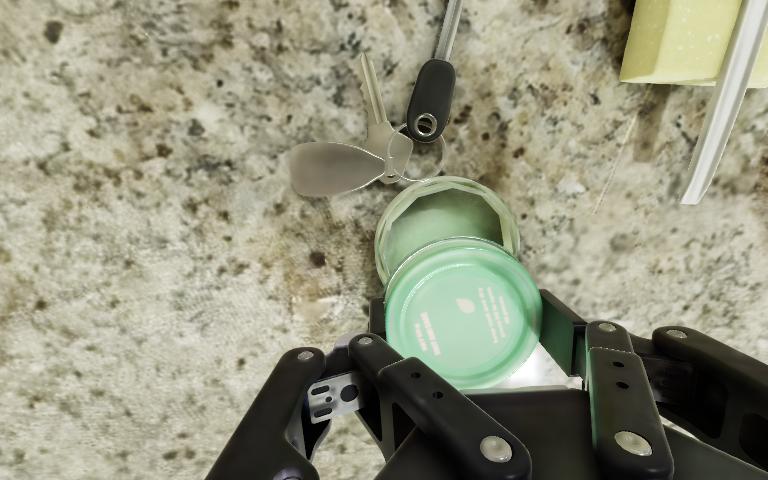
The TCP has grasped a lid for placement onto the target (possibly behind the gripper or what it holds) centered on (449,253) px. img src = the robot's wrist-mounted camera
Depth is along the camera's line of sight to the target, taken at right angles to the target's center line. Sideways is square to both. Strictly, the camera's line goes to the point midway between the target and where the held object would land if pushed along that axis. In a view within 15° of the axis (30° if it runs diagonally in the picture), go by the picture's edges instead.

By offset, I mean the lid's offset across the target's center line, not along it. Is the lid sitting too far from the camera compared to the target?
Yes

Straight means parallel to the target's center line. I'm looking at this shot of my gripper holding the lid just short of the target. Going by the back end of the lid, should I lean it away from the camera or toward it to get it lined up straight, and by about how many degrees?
Away from the camera, 5°

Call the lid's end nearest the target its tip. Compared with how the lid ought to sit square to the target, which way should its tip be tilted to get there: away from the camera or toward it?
Toward it
